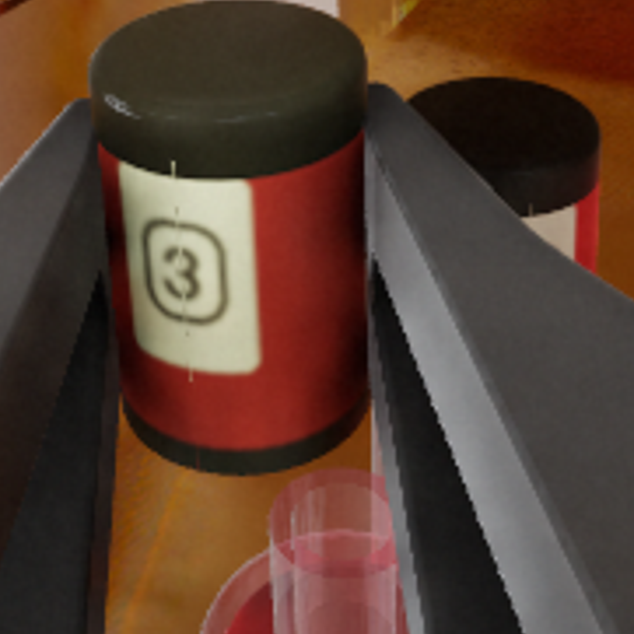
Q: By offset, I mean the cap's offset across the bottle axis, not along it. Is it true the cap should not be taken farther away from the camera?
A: Yes
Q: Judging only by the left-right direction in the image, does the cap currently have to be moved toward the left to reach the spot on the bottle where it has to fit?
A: No
